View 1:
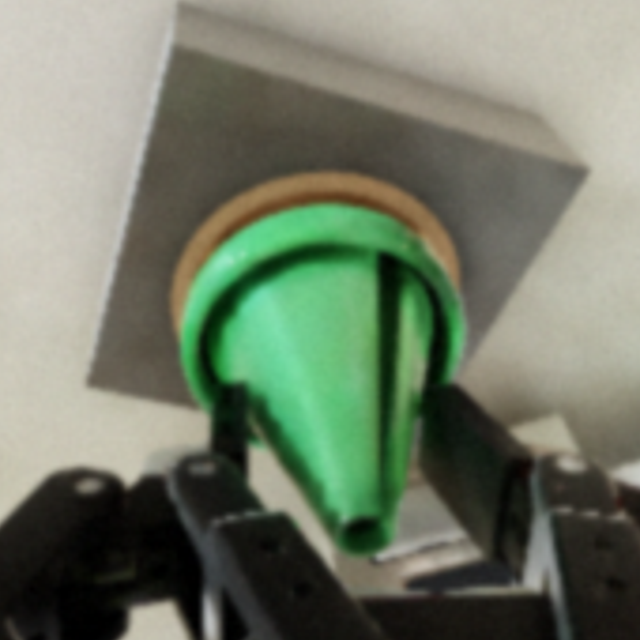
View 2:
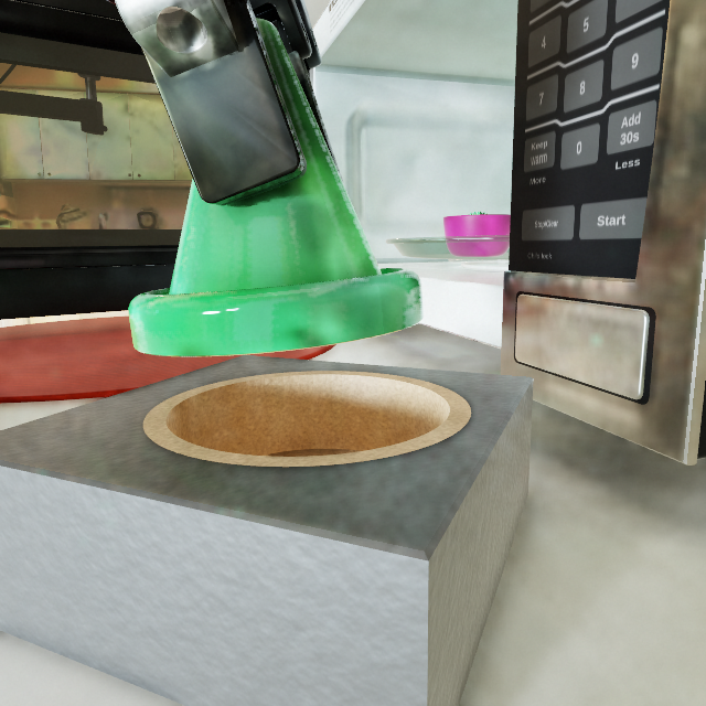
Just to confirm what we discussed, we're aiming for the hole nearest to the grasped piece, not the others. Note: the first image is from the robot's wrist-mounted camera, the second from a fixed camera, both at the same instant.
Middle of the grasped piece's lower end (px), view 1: [318, 331]
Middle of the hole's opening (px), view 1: [314, 305]
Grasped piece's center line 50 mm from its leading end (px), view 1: [347, 464]
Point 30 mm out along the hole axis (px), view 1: [327, 373]
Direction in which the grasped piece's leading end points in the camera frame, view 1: [-0.02, -0.55, 0.84]
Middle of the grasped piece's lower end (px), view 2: [283, 328]
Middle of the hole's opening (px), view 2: [310, 405]
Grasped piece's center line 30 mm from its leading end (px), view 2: [269, 204]
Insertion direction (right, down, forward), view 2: [0.02, 0.98, 0.19]
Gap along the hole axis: 20 mm
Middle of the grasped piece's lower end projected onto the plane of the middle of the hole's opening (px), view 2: [286, 407]
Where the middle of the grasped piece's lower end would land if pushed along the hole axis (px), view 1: [309, 287]

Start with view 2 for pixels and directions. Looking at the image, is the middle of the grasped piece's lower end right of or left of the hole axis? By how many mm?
Left, 6 mm

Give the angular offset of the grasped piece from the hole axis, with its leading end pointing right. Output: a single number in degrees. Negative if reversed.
4

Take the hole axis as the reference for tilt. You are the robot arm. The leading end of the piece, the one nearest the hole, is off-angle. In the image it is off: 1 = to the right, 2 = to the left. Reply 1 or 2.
1

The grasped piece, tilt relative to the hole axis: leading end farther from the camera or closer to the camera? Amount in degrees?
Closer, 1°
